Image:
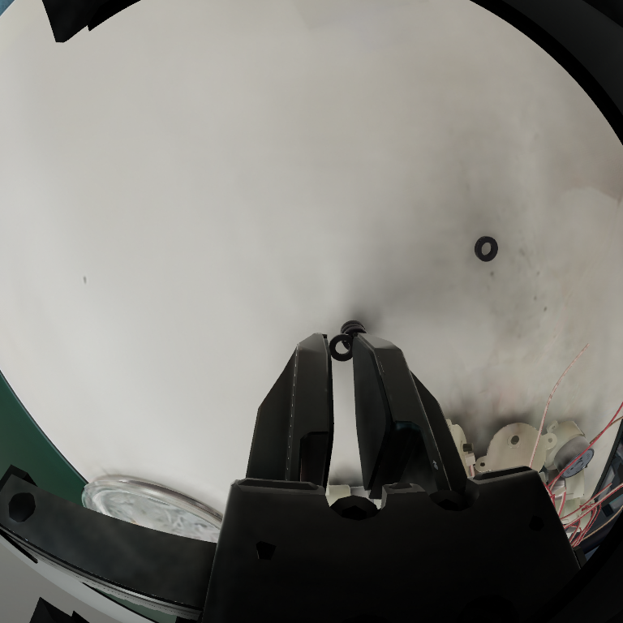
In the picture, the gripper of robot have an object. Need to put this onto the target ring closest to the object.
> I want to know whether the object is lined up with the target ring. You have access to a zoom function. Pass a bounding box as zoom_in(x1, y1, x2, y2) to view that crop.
zoom_in(300, 280, 400, 380)
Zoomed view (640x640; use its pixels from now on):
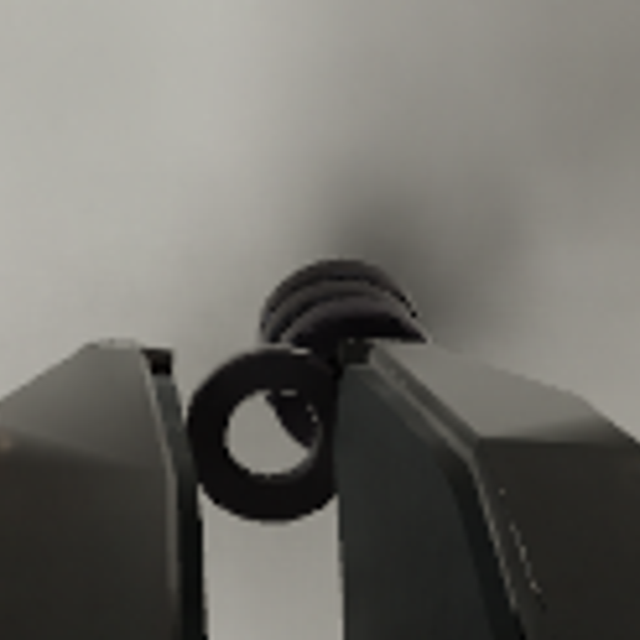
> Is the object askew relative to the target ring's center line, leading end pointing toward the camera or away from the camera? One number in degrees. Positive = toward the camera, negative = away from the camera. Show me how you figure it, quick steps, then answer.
If it were straight, the object would be seen about 30° from end-on
It's seen about 14° from end-on
Its tail end leans 30 - 14 = 16° toward the camera, so its leading end points away from the camera
So: -16
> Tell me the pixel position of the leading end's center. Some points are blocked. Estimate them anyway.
(270, 429)
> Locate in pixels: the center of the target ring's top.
(356, 390)
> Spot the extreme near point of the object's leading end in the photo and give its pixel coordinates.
(254, 344)
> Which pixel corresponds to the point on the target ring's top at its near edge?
(345, 313)
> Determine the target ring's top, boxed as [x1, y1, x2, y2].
[271, 312, 442, 463]
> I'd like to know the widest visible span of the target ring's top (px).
171 px
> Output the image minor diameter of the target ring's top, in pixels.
149 px
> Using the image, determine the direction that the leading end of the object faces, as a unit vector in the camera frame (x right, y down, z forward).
[0.02, -0.12, 0.99]
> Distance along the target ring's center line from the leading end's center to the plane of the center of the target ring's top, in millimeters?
3.2 mm
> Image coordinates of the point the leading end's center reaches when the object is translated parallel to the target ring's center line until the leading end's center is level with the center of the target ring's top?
(266, 400)
